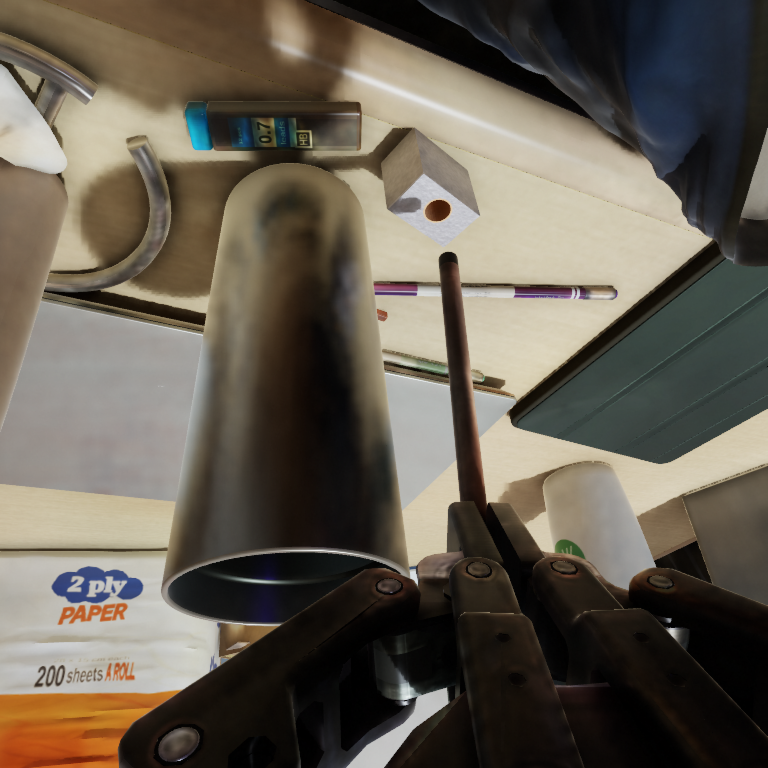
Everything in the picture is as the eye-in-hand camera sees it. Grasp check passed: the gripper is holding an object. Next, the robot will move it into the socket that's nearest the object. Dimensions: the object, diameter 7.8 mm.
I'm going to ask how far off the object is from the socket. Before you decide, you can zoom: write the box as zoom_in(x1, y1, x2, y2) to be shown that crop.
zoom_in(350, 150, 550, 350)
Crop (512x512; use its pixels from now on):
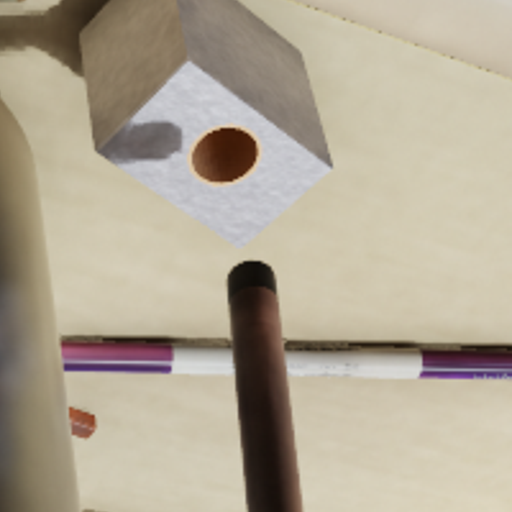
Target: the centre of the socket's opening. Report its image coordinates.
(224, 155)
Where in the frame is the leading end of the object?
(250, 275)
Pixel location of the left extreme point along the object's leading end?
(226, 280)
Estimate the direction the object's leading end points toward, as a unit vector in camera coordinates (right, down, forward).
[-0.01, -0.81, 0.58]
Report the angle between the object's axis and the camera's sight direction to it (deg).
43°
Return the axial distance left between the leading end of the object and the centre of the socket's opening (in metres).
0.036 m
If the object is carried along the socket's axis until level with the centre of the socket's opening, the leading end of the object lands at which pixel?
(220, 135)
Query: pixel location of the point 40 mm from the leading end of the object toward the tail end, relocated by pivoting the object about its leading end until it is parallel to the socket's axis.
(290, 465)
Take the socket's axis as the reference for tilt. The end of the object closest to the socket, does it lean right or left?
It leans right.
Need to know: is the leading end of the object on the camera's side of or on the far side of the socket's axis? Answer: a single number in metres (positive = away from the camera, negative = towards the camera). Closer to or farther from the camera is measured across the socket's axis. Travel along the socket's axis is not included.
-0.004
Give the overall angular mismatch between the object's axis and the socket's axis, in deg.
4°
